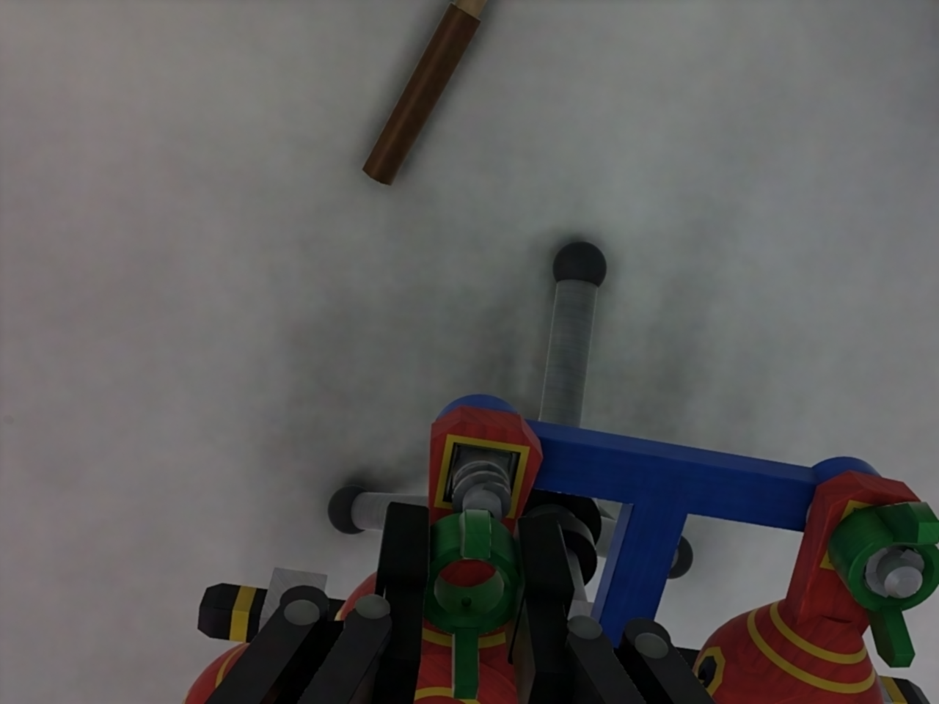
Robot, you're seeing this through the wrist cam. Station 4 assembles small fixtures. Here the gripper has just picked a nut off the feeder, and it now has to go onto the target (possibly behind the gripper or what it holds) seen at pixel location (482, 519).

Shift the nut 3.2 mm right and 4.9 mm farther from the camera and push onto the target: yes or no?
No. That move goes the wrong way. Swing the nut's back end 2 degrees farther from the camera, pivoting on its leading end. Shift the nut 3.2 mm right and 4.9 mm closer to the camera. Then slide it straight on.
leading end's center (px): [466, 555]
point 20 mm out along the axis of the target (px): [488, 591]
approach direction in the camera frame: [-0.03, -0.39, 0.92]
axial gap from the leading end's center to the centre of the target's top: 3.4 mm
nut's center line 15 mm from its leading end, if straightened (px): [469, 611]
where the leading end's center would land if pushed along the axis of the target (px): [466, 543]
